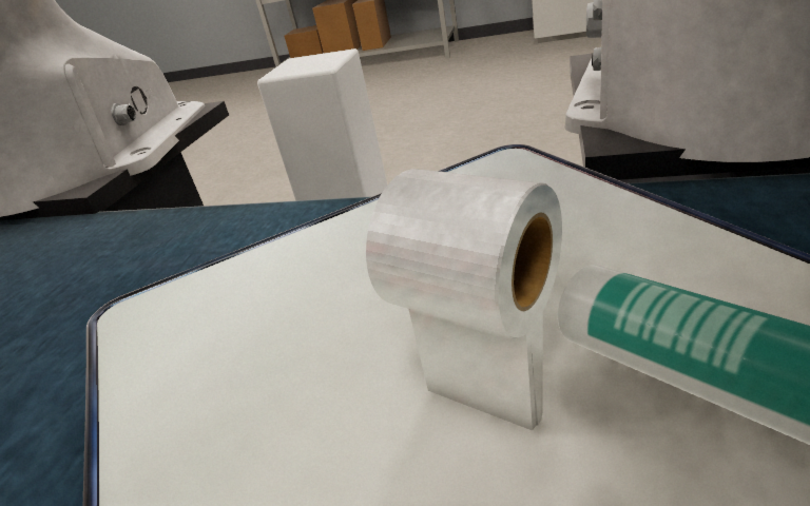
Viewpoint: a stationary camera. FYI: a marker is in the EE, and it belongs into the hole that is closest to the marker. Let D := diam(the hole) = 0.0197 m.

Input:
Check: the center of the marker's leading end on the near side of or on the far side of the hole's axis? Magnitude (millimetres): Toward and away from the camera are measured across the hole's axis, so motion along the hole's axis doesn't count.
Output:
3.7 mm to the far side
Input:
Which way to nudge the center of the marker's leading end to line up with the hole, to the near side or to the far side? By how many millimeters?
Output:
3.7 mm to the near side
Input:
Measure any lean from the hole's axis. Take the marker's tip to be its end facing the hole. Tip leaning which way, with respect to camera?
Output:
Away from the camera.
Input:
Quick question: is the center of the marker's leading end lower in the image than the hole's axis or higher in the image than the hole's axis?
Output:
lower
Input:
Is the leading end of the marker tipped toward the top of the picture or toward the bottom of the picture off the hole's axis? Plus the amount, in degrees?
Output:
5° up
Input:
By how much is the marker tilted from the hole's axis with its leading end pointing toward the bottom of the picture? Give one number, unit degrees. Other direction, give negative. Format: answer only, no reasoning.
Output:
-5
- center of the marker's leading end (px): [583, 303]
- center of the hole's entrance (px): [533, 262]
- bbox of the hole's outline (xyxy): [513, 217, 551, 307]
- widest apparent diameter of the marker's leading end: 81 px
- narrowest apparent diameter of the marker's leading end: 47 px
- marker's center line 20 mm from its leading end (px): [675, 335]
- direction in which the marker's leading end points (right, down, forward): [-0.57, -0.22, 0.79]
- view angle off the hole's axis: 69°
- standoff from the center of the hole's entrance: 11.2 mm
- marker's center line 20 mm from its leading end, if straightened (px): [688, 327]
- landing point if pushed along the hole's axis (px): [533, 291]
